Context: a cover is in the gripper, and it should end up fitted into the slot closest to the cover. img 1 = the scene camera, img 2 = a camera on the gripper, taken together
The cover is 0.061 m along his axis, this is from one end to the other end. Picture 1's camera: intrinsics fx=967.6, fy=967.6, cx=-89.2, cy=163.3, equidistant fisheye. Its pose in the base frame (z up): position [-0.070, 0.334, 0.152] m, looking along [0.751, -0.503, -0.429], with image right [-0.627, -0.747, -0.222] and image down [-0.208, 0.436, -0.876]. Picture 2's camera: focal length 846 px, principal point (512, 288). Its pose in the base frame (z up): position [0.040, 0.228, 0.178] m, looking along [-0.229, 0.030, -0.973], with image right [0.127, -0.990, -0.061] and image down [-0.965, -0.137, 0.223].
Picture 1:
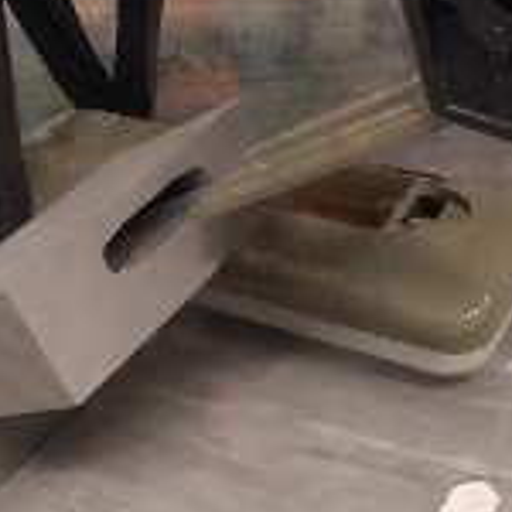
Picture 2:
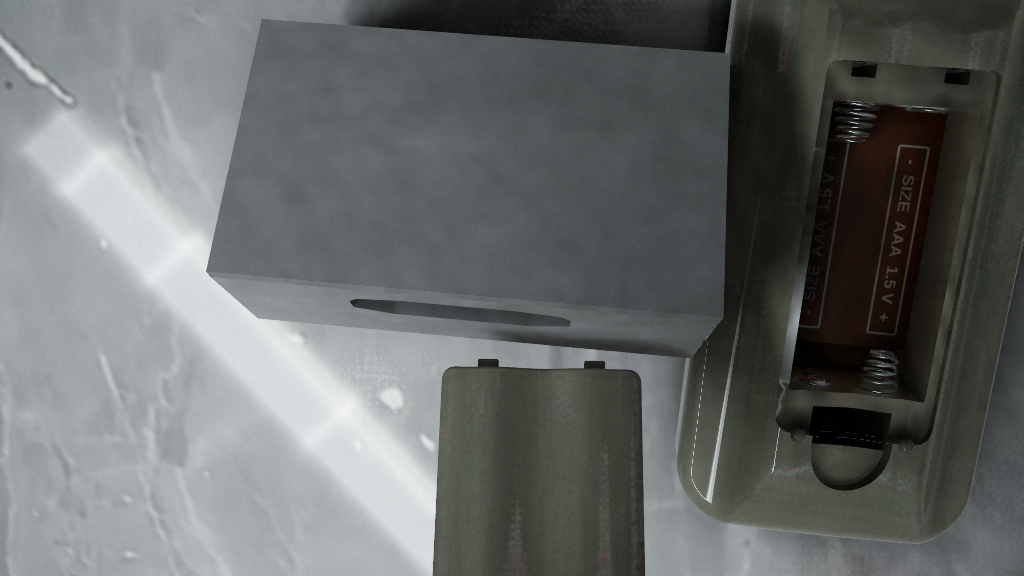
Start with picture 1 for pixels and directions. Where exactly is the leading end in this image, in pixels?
(221, 184)

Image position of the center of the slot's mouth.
(160, 217)

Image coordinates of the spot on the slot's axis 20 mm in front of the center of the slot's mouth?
(255, 181)

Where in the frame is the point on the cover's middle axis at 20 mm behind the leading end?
(323, 143)

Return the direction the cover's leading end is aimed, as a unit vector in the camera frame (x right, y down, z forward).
[-0.52, 0.30, 0.80]

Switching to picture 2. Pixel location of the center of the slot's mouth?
(460, 313)

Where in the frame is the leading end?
(541, 358)

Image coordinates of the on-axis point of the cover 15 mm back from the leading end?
(539, 482)

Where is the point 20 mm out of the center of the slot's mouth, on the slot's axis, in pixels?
(440, 475)

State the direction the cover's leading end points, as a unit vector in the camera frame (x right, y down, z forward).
[0.02, -0.96, 0.28]

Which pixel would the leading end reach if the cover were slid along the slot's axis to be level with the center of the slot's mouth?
(544, 323)

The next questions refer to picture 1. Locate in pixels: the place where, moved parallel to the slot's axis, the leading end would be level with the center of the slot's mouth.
(201, 192)

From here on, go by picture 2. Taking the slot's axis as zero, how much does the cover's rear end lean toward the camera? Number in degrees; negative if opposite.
-1
